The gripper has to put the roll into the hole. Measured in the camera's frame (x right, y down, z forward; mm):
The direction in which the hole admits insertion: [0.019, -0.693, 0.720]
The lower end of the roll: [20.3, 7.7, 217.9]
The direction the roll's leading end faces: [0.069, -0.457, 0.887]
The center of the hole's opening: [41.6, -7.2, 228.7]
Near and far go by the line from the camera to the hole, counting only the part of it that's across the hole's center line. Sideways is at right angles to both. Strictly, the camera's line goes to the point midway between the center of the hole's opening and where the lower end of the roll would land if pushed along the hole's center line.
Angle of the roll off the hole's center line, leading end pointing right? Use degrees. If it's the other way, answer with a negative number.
0
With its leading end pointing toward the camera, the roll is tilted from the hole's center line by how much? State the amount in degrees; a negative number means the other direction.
-17
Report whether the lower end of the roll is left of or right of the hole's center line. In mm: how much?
left, 21 mm
